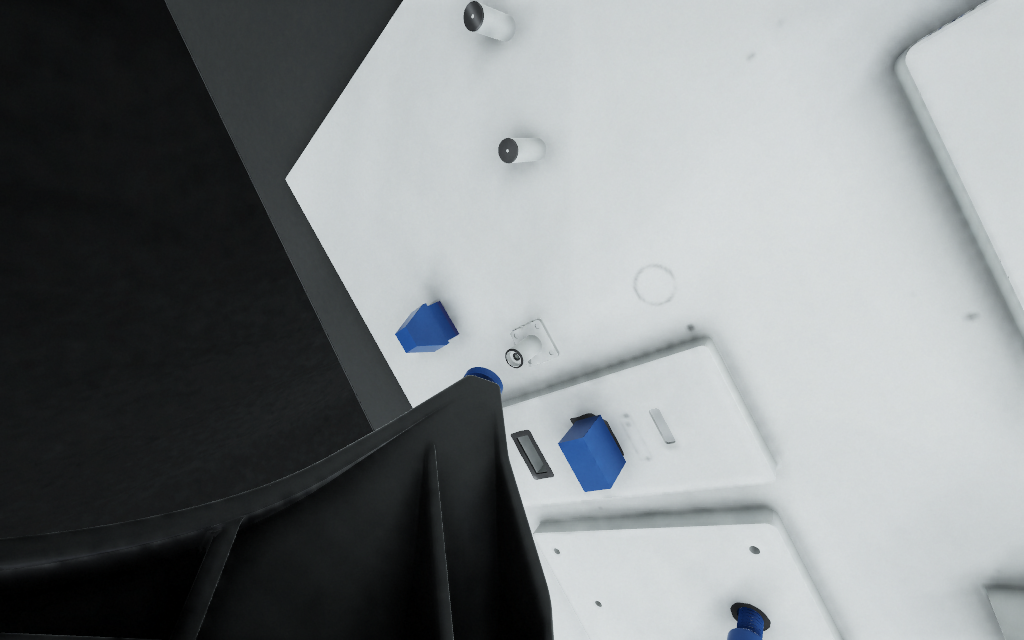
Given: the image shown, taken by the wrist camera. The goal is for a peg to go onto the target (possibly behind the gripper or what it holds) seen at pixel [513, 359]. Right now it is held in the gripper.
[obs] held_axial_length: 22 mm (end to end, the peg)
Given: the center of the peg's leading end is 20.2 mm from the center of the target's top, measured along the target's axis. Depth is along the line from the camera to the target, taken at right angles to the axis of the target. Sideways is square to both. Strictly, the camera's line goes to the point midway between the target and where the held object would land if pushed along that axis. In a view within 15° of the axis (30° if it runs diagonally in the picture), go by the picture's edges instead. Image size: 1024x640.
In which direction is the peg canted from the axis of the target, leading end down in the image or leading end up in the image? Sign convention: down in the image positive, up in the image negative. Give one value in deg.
-18

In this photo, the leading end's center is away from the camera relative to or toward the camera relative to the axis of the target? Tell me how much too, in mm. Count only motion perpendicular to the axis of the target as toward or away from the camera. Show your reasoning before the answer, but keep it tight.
Leading end at (484, 382), target at (513, 359)
Gap along the axis ≈ 20.2 mm
Pushed straight on, it lands at (514, 359)
Its miss has a component of 0.4 px toward the camera
Scale that way ≈ 1.9 px/mm
Offset = 0.4 / 1.9 = 0.2 mm
=> Toward, 0.2 mm

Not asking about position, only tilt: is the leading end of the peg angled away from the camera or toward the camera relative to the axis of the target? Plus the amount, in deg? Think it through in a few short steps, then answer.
Leading end at (484, 382)
10 mm back along its center line: (473, 401)
If it were straight, that would be at (466, 395)
The difference has a component of 0.8 px toward the camera
At about 1.95 px/mm, that's 0.8 / 1.95 = 0.4 mm
Its back end leans asin(0.4 / 10) = 2° that way, so its leading end points away from the camera
=> Away, 2°
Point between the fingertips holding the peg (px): (470, 391)
